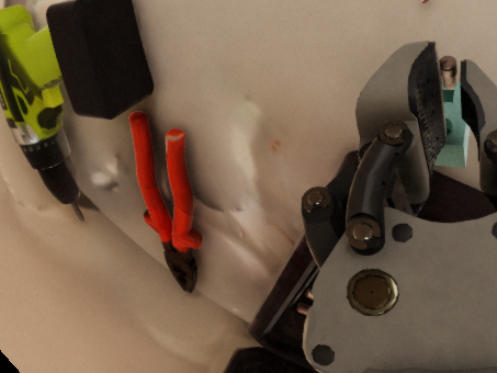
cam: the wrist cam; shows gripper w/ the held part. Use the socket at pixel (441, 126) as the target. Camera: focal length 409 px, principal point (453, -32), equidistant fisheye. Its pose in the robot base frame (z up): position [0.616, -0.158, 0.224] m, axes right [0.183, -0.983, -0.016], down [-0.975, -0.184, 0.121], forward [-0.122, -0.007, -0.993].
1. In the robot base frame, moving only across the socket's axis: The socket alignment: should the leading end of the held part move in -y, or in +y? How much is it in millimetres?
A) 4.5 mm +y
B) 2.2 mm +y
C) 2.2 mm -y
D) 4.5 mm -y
A
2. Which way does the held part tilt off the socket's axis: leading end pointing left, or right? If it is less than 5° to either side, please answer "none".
none
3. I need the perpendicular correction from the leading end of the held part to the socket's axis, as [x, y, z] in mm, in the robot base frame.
[-5.3, 4.5, 7.1]
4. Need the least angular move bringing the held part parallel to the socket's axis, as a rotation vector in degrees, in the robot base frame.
[0, -2, 1]
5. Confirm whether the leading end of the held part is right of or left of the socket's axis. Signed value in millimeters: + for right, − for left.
+6.4
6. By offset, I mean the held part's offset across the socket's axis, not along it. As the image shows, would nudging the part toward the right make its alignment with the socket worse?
Yes
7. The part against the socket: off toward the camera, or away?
away
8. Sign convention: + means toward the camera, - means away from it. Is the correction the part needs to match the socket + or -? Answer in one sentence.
The correction is +.
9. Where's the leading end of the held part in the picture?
(449, 85)
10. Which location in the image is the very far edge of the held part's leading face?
(449, 80)
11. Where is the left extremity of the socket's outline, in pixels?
(429, 128)
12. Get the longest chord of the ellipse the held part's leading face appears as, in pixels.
13 px
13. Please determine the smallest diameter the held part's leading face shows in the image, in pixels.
10 px
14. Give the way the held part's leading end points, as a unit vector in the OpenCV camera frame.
[0.05, 0.82, 0.57]
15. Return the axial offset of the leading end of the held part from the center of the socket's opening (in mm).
21.3 mm
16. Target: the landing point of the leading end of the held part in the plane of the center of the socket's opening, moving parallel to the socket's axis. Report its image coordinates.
(452, 112)
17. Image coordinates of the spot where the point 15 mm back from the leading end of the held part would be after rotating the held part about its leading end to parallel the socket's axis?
(447, 63)
